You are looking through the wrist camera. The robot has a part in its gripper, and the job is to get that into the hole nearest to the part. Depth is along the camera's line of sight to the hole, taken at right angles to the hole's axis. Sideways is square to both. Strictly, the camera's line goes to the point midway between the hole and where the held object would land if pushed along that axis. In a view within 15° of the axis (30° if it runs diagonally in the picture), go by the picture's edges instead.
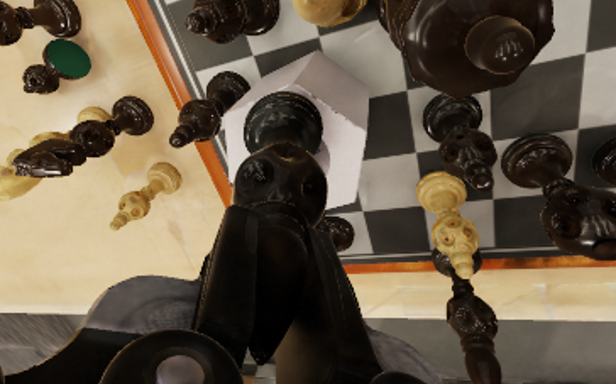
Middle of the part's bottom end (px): (284, 128)
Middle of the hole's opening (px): (291, 159)
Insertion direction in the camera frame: [0.22, -0.49, 0.84]
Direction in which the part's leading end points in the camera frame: [0.01, -0.47, 0.89]
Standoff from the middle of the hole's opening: 4.9 mm
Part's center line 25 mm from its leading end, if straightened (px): (266, 159)
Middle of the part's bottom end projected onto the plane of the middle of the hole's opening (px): (287, 123)

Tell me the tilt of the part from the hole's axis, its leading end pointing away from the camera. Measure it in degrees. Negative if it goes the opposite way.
7

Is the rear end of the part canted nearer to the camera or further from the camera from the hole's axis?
Nearer

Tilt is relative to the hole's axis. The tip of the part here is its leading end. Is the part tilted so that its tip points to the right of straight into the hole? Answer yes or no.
no

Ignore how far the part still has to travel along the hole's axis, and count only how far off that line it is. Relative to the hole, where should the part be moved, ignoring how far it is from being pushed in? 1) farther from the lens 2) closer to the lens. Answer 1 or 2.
1

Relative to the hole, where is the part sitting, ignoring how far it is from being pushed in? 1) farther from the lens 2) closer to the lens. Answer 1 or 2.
2
